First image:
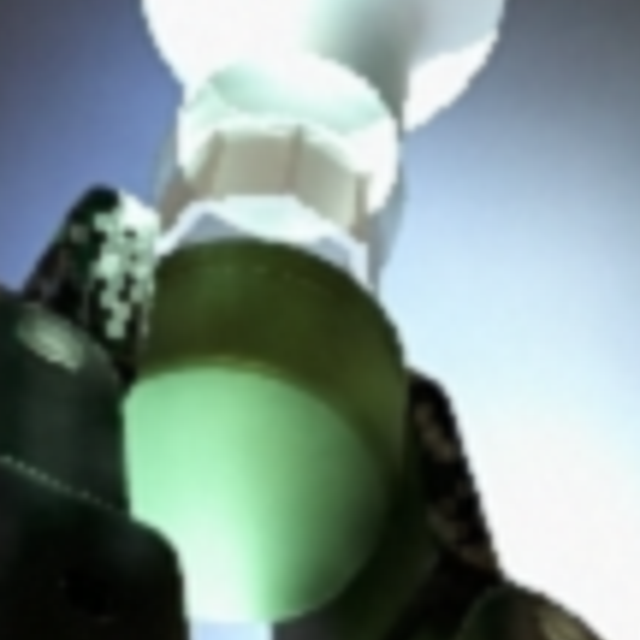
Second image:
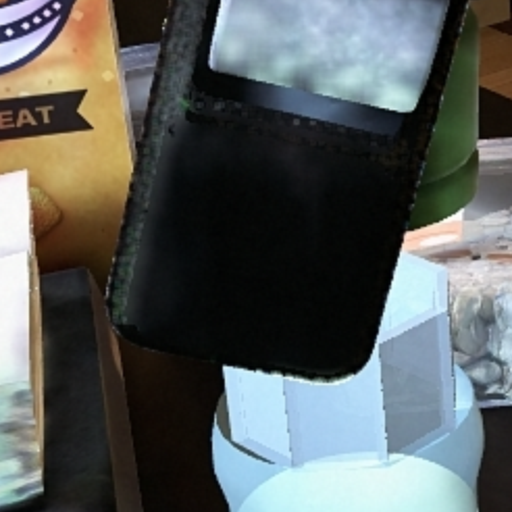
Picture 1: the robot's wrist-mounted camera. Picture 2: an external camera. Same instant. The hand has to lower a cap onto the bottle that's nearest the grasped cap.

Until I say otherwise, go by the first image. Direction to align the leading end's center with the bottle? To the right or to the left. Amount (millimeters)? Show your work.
Leading end at x=249, y=372, bottle at x=259, y=290
Gap along the axis ≈ 11.2 mm
Pushed straight on, it lands at x=264, y=292
Its miss has a component of 5.7 px to the right
Scale that way ≈ 10.76 px/mm
Offset = 5.7 / 10.76 = 0.5 mm
Answer: 0.5 mm left
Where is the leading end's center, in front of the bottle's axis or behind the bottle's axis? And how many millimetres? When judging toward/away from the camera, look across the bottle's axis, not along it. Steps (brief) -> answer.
The first image: leading end at x=249, y=372, bottle at x=259, y=290
The second image: leading end at x=325, y=184, bottle at x=334, y=294
Let g be the gap along the axis, d the offset away from the first image's camera, and s the offset to the right in the first image
s ≈ 0.5 mm
In the first image it looks 7.1 mm out along the axis: 0.63 g + 0.78 d = 7.1
In the second image it looks 9.8 mm out along the axis: 0.9 g - 0.16 d - 0.41 s = 9.8
Solving: g = 11.1 mm, d = 0.1 mm
Answer: 0.1 mm behind
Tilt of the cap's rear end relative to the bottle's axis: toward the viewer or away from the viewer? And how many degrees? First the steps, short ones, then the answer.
If it were straight, the cap would be seen about 42° from end-on
It's seen about 37° from end-on
Its rear end leans 42 - 37 = 5° toward the viewer, so its leading end points away from the viewer
Answer: 5 degrees toward
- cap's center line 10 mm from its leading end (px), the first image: x=233, y=448
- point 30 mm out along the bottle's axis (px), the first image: x=209, y=536
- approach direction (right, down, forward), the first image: [0.06, -0.48, 0.87]
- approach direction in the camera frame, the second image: [0.07, 0.92, 0.39]
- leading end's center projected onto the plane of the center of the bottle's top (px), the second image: x=335, y=296
